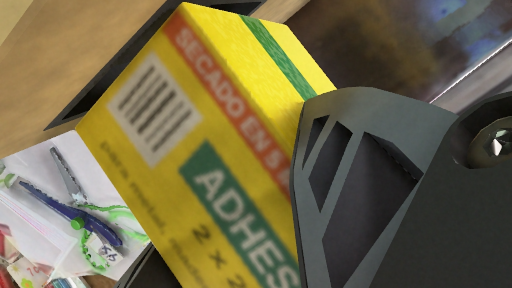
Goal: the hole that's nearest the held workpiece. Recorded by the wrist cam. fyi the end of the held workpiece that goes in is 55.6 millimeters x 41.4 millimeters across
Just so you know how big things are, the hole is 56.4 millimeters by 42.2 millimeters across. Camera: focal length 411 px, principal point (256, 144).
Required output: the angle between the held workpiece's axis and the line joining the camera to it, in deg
69.1°
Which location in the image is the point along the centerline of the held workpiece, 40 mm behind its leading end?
(283, 185)
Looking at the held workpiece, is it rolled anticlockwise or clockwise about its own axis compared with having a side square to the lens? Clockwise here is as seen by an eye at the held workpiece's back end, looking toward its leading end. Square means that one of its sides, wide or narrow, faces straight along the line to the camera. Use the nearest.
Anticlockwise
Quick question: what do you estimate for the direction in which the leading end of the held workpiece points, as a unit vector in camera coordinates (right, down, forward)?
[-0.60, -0.79, 0.13]
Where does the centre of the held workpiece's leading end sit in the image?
(192, 67)
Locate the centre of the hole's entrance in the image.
(174, 53)
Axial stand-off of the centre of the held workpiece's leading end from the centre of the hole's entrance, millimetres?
6.8 mm
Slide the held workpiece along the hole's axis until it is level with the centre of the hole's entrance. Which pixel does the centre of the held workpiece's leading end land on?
(177, 46)
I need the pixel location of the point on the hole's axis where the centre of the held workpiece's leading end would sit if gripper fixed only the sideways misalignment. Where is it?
(189, 73)
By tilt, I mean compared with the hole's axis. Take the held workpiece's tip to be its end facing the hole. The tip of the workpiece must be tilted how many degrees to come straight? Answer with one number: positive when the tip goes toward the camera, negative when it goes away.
+11.4°
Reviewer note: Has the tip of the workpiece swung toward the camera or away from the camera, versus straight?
The tip has swung 11.4° away from the camera.
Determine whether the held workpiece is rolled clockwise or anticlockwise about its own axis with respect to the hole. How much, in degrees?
Clockwise, 1.6°
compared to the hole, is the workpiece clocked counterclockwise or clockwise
clockwise
